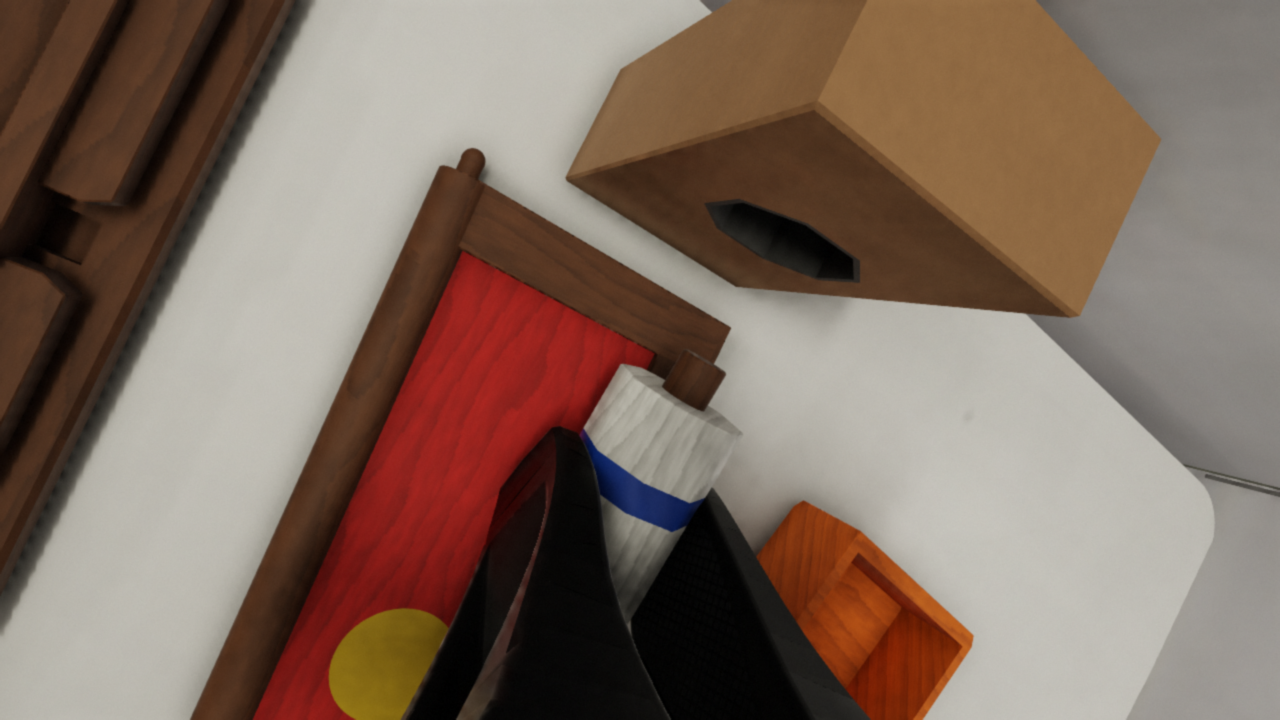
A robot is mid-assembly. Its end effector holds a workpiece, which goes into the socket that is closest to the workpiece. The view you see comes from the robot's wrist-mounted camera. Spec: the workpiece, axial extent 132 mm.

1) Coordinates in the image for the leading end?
x=705, y=360
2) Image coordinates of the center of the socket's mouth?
x=782, y=243
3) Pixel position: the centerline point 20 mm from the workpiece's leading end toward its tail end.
x=649, y=453
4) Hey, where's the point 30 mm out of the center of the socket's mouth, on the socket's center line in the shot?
x=708, y=394
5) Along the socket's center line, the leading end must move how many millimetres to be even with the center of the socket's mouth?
24.5 mm
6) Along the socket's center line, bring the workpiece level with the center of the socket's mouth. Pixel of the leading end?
x=764, y=241
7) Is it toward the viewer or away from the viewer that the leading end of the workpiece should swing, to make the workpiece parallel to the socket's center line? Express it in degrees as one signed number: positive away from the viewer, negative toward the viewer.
+9
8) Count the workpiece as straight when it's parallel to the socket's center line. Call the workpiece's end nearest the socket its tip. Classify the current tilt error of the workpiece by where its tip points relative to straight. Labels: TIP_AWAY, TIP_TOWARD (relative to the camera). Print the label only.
TIP_TOWARD
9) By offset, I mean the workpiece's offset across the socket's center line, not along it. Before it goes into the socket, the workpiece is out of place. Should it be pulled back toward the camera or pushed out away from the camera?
Pulled back
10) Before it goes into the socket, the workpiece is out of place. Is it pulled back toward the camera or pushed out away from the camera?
Pushed out
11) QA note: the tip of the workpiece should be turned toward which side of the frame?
Left
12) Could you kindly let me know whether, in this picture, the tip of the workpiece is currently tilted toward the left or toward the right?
The tip is tilted toward the right.
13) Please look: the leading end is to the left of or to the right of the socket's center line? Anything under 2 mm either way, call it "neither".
Left
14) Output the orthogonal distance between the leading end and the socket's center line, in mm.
4.6 mm
